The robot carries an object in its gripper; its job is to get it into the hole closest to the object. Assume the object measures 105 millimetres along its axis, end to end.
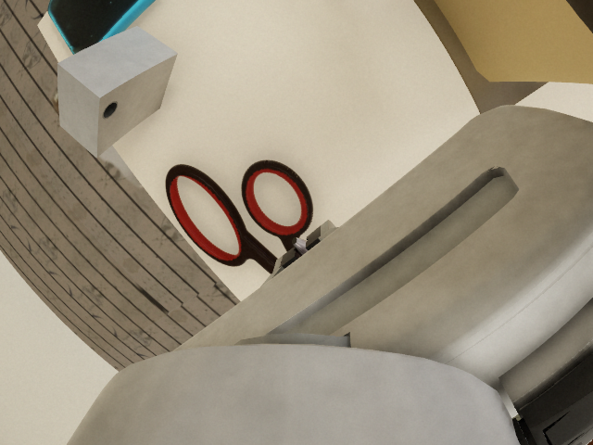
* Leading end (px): [294, 240]
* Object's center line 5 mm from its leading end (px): [300, 244]
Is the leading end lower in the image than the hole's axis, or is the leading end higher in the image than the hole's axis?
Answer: Higher
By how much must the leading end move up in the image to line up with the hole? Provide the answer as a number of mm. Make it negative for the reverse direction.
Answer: -4.4
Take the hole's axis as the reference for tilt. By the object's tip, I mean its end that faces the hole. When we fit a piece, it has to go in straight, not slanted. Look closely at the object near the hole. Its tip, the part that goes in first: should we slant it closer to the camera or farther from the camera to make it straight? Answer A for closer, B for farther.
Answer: B
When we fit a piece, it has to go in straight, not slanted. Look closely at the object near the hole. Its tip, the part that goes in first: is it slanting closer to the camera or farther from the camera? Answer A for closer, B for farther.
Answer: A
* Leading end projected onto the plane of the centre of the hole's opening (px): [113, 101]
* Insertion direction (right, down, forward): [-0.78, -0.60, -0.20]
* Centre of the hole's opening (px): [110, 110]
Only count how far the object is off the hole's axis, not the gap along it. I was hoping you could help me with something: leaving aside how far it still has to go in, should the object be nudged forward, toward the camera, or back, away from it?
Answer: back
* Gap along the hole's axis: 116.0 mm
